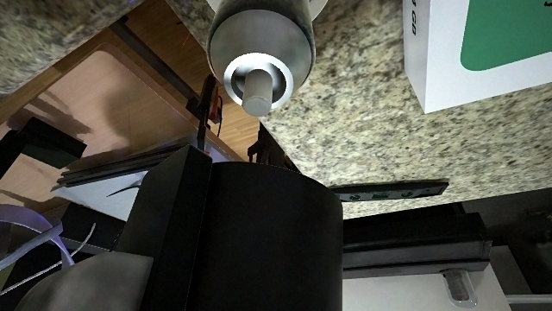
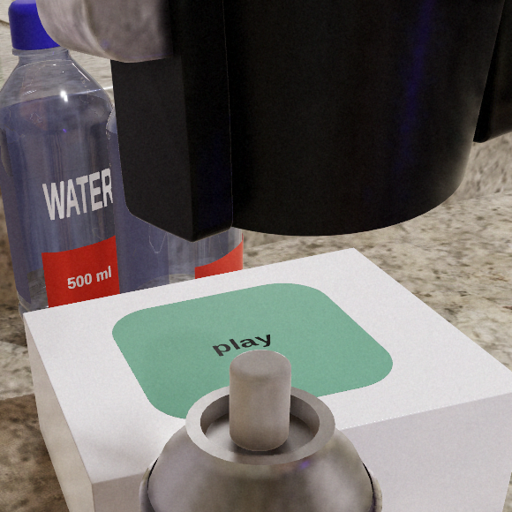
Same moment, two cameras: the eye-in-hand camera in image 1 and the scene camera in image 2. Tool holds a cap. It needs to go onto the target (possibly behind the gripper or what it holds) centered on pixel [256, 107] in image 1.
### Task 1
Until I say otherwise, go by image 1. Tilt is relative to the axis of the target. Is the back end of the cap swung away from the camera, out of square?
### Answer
Yes

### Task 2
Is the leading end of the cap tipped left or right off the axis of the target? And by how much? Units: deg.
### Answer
right, 7.1°

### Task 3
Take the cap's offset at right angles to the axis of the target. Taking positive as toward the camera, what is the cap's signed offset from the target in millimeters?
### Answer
-6.3 mm
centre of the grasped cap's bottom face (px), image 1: (262, 203)
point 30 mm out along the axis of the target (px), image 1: (250, 171)
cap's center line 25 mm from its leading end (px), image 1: (245, 288)
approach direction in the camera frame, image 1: [0.02, -0.81, 0.59]
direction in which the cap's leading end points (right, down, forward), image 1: [0.15, -0.82, 0.55]
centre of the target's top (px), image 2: (260, 362)
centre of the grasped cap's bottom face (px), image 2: (305, 159)
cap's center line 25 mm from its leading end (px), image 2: (319, 5)
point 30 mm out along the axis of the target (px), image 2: (263, 215)
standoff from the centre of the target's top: 38.1 mm
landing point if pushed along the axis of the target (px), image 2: (295, 352)
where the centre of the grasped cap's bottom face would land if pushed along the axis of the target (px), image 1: (267, 119)

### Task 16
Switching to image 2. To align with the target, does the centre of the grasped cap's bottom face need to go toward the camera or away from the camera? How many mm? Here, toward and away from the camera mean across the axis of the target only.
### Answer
toward, 4.1 mm
